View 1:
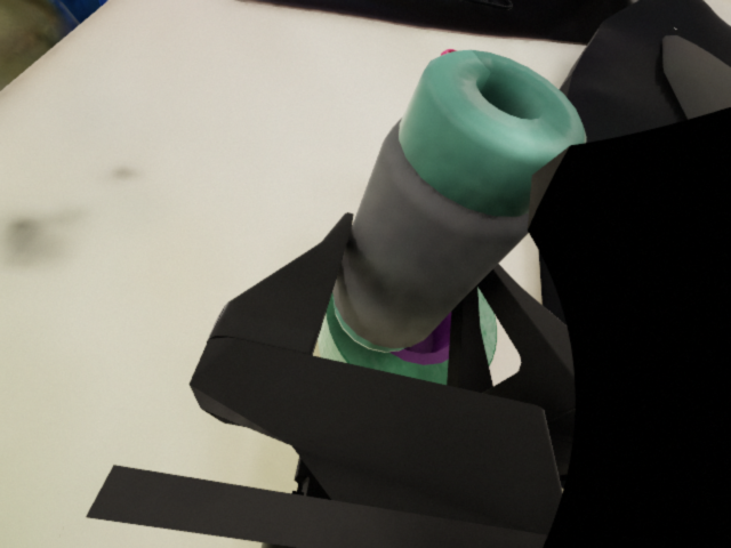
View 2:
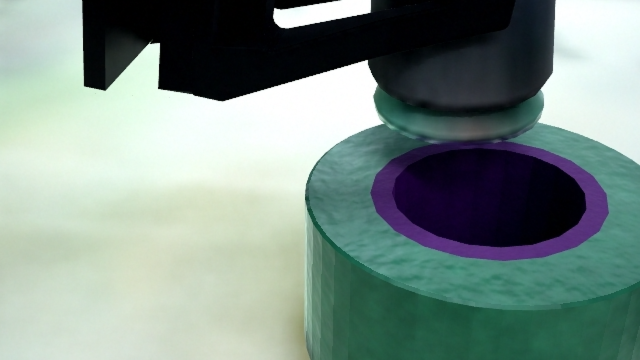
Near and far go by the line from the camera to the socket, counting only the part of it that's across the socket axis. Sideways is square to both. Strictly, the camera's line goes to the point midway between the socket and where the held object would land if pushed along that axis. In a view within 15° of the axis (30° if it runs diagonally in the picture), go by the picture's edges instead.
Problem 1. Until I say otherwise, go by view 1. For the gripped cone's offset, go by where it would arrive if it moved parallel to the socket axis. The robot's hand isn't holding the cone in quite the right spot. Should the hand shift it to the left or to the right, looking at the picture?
It should shift it to the right.

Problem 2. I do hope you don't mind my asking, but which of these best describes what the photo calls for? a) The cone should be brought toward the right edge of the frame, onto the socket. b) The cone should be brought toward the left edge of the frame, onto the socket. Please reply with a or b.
a

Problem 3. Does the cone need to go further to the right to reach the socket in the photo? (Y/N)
Y

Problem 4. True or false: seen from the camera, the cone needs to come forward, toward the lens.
False

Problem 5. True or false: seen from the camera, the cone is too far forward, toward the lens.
True

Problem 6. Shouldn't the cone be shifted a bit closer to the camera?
No
